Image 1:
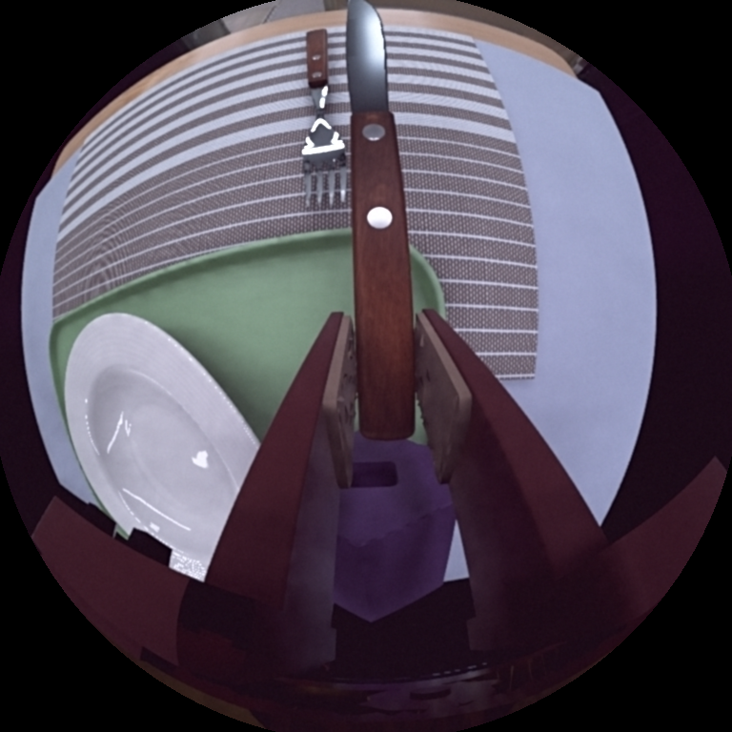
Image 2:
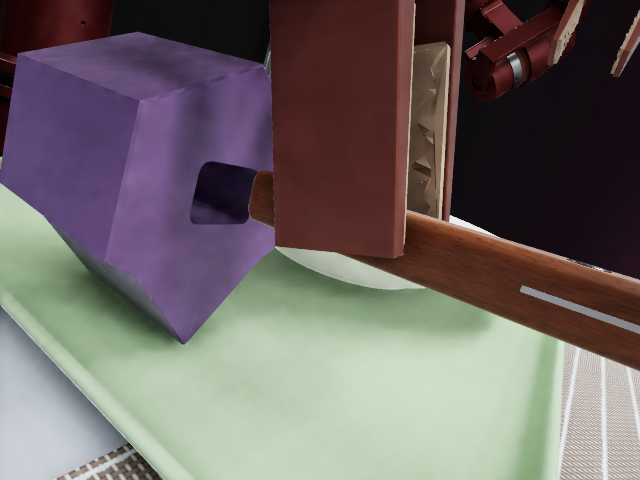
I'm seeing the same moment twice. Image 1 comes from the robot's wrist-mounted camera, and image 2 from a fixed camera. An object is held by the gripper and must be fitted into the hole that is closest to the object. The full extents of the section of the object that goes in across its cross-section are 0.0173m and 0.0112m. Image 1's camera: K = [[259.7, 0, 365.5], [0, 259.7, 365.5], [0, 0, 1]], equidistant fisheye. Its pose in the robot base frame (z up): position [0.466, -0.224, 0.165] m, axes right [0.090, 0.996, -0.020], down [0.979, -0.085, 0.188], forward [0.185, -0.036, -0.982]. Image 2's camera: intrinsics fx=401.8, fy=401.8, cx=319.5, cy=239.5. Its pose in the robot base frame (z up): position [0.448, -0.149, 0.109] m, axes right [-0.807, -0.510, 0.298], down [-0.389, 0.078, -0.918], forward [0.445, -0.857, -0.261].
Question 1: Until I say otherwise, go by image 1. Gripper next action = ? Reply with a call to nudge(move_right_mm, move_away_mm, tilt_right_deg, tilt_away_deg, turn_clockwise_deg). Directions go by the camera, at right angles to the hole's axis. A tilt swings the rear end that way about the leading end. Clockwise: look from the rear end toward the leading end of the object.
nudge(-7.7, 7.2, -1, 5, -1)
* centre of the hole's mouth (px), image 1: (366, 473)
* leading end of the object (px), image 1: (387, 435)
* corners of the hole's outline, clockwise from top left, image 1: (339, 462), (397, 460), (399, 486), (332, 487)
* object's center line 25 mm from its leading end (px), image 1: (385, 357)
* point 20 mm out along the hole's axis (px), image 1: (362, 425)
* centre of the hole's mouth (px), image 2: (227, 195)
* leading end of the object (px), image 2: (267, 194)
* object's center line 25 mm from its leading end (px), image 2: (361, 227)
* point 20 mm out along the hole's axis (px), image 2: (282, 222)
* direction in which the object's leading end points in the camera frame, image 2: [-0.80, -0.32, 0.50]
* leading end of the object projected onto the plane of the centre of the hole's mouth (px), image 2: (211, 168)
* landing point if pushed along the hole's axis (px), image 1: (389, 483)
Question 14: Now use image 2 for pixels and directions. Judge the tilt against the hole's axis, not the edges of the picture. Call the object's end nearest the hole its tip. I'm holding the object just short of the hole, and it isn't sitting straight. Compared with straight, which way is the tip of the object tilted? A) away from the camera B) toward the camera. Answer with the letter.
A
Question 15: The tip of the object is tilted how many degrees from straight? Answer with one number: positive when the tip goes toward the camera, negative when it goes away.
-3°
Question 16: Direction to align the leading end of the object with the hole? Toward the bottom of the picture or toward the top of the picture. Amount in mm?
5 mm down
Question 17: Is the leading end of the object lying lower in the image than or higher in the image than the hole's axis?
higher
